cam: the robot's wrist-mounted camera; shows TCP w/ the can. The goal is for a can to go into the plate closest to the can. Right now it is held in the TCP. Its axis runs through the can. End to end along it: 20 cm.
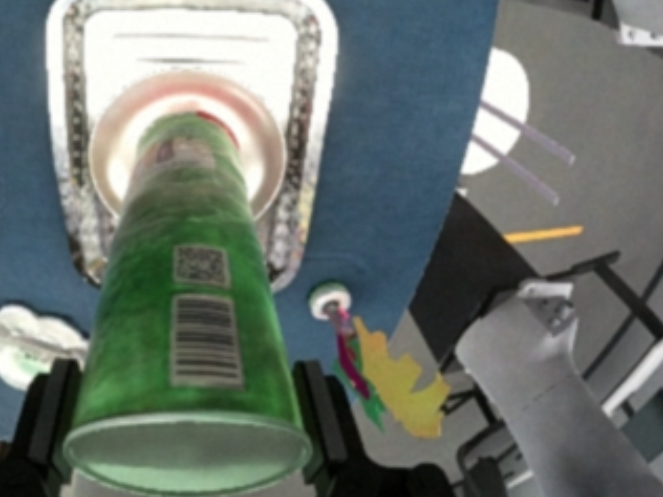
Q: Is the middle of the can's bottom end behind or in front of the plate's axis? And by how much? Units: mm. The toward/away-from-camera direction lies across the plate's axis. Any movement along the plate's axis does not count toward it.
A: In front, 8 mm
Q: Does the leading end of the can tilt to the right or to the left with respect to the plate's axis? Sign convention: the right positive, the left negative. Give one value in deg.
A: 0
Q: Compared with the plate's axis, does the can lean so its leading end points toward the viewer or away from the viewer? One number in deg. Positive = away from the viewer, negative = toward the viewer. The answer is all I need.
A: 0
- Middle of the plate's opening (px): [187, 166]
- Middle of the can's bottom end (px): [187, 158]
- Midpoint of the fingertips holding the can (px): [186, 378]
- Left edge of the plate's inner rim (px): [91, 164]
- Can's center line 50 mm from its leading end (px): [187, 197]
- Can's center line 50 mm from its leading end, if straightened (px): [187, 197]
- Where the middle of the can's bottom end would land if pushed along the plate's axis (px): [187, 156]
